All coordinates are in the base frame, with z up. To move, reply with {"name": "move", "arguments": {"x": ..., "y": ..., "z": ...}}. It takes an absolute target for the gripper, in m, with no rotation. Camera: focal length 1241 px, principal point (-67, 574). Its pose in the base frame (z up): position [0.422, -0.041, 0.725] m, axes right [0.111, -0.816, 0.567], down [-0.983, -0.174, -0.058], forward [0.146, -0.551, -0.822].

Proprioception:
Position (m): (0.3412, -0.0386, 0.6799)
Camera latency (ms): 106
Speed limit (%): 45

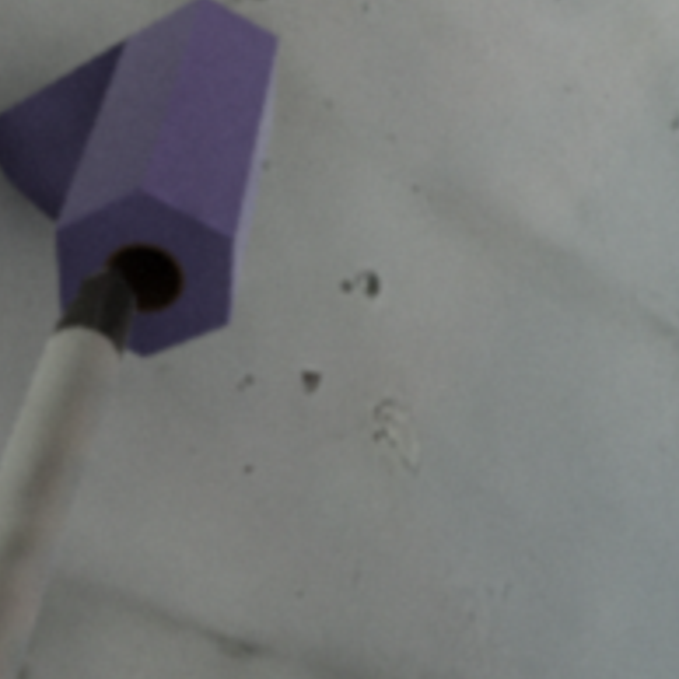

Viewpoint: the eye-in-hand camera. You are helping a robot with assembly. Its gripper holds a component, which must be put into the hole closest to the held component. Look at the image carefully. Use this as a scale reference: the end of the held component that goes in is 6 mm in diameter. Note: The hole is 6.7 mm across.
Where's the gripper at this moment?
(0.3412, -0.0386, 0.6799)
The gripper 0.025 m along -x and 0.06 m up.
{"name": "move", "arguments": {"x": 0.3162, "y": -0.0386, "z": 0.7399}}
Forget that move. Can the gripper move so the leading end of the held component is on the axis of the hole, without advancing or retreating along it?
{"name": "move", "arguments": {"x": 0.3391, "y": -0.0421, "z": 0.6790}}
